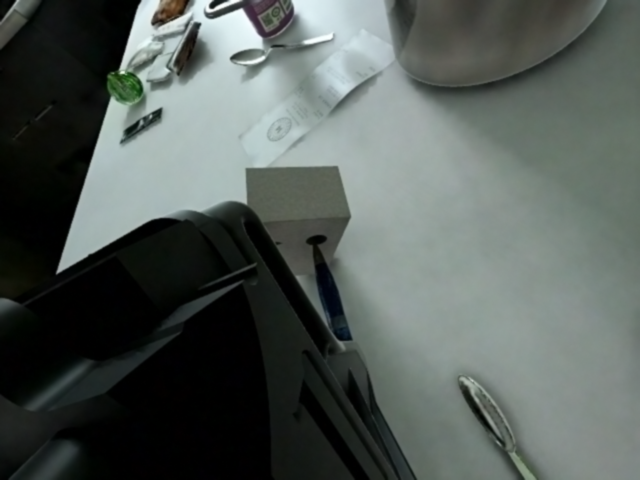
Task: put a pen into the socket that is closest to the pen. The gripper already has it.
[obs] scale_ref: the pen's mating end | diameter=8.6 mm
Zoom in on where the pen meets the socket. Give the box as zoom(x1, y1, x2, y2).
zoom(250, 190, 350, 290)
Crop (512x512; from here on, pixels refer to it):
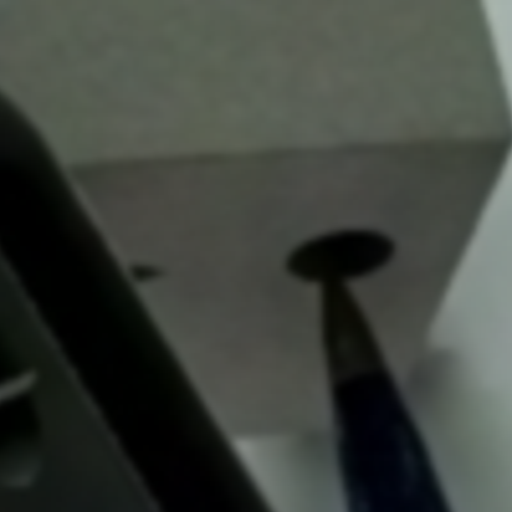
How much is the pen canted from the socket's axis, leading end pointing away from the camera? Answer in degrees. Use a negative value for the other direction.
-4
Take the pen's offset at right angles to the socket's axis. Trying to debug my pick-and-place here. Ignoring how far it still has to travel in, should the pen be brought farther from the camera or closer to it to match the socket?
Closer
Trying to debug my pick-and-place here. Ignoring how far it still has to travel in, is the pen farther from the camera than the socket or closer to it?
Farther
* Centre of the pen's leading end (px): [329, 274]
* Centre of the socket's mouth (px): [340, 257]
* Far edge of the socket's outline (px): [344, 280]
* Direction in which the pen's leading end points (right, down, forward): [-0.27, -0.89, 0.38]
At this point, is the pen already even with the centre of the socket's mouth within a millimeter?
Yes
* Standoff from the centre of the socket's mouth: 0.2 mm
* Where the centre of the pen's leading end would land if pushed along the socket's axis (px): [329, 273]
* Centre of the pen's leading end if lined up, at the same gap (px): [341, 258]
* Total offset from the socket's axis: 4.1 mm
